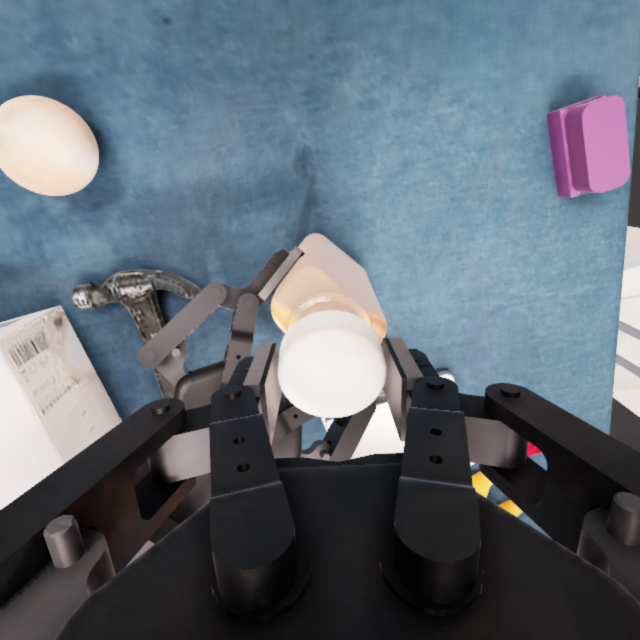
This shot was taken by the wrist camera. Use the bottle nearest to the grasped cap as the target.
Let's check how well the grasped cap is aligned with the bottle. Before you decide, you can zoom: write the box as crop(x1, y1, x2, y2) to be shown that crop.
crop(210, 260, 400, 450)
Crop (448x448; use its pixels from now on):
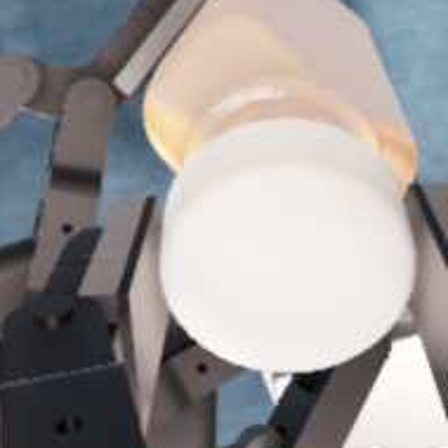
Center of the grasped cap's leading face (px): [285, 222]
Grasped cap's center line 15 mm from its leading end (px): [288, 277]
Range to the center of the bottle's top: 18.7 cm
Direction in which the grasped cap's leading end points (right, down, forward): [-0.01, -0.50, 0.87]
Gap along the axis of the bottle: 0.0242 m
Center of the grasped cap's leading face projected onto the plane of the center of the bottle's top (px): [283, 171]
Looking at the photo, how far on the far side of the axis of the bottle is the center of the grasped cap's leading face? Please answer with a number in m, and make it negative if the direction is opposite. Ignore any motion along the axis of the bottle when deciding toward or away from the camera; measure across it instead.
-0.0054
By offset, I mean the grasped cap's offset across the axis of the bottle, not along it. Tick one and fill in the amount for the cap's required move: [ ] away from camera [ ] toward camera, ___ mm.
Away from camera, 5.4 mm
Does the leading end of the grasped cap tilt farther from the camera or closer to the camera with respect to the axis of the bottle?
Closer
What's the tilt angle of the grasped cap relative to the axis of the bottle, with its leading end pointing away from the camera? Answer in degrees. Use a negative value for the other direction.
-10
